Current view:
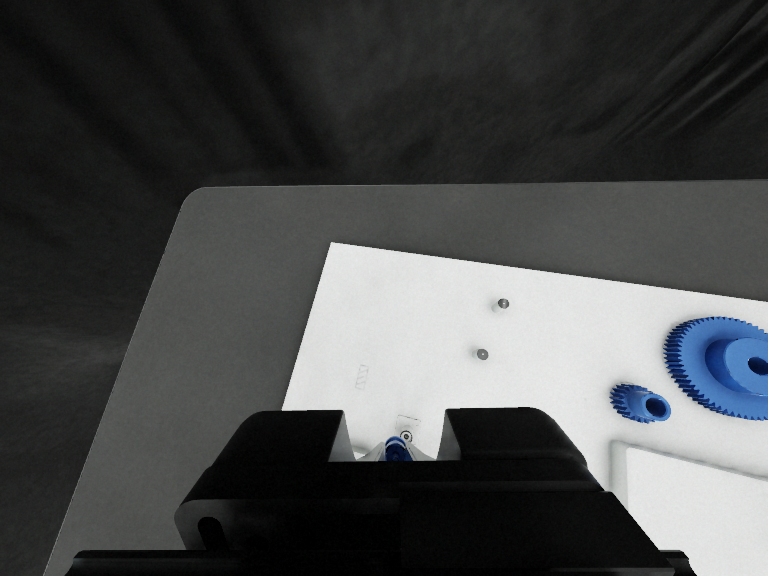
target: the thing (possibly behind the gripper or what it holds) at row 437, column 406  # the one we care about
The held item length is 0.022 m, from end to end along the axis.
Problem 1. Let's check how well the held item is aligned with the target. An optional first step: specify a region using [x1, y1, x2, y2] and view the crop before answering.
[350, 400, 450, 500]
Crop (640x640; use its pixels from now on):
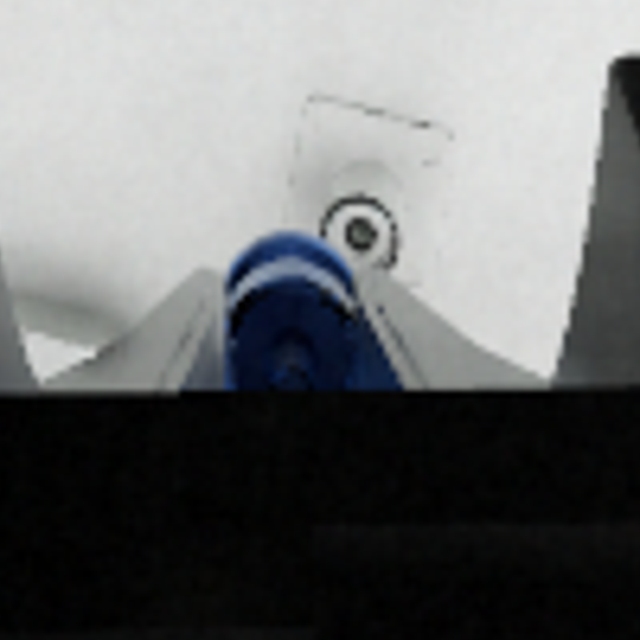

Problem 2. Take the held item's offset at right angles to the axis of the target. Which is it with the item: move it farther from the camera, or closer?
Move it closer to the camera, 4.0 mm.

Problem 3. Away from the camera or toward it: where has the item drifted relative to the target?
Away from it

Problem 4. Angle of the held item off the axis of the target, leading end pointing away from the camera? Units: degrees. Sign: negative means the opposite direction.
5
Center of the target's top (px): (359, 241)
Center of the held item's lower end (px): (290, 313)
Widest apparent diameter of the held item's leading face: 174 px
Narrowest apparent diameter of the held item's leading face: 148 px
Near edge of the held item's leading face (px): (309, 231)
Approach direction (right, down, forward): [0.14, 0.28, 0.95]
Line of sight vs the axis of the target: 16°
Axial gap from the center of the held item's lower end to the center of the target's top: 14.2 mm
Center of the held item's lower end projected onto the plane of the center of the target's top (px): (303, 265)
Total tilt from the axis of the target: 7°
